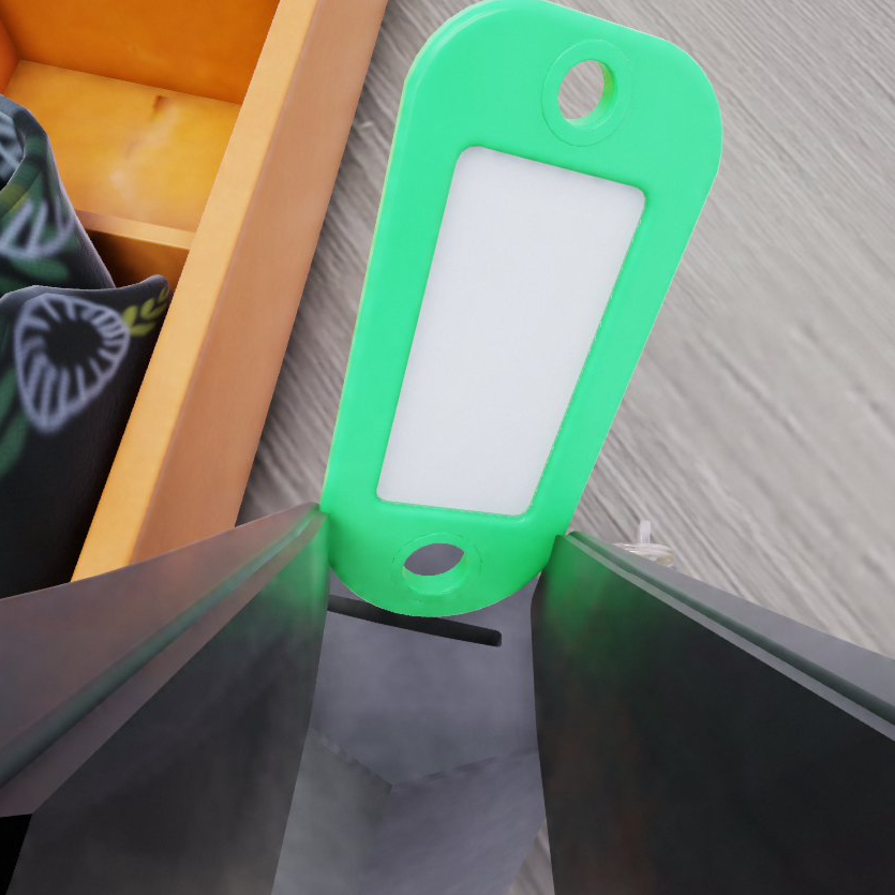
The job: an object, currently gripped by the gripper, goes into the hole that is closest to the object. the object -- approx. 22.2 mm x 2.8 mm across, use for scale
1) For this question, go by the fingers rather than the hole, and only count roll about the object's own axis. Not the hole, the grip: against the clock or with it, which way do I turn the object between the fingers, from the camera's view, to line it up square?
with
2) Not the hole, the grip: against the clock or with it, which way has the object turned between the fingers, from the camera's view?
against
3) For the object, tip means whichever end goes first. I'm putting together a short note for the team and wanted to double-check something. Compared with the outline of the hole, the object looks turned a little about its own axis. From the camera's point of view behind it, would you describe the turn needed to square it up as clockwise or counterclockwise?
Clockwise
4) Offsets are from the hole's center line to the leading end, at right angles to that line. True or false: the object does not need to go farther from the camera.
False
